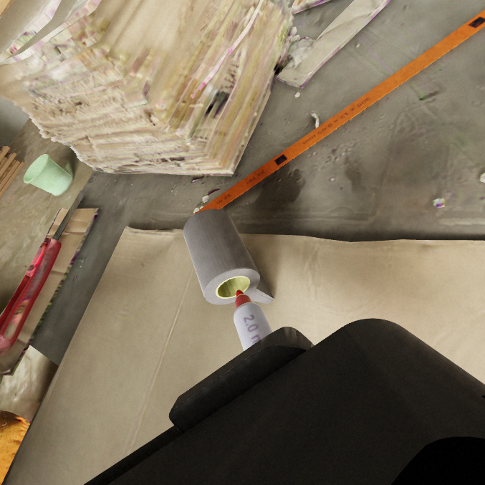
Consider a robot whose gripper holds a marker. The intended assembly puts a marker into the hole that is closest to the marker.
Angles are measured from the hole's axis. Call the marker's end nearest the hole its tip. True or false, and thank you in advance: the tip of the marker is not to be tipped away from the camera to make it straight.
True
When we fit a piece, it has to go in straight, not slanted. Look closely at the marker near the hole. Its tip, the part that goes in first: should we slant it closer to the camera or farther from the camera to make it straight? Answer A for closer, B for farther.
A
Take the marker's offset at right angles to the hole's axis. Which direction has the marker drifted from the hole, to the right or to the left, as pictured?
It has drifted to the right.
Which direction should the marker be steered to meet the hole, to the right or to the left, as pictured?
It should be steered to the left.
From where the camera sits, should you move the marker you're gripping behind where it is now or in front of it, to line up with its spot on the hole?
In front
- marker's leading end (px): (238, 290)
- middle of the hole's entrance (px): (233, 287)
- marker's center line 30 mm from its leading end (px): (254, 330)
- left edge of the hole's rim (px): (217, 294)
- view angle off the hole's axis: 59°
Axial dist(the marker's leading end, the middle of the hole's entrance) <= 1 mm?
yes
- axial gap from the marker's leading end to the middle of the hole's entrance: 0.3 mm
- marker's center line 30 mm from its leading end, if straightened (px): (258, 337)
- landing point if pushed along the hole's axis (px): (238, 290)
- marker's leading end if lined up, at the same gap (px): (233, 288)
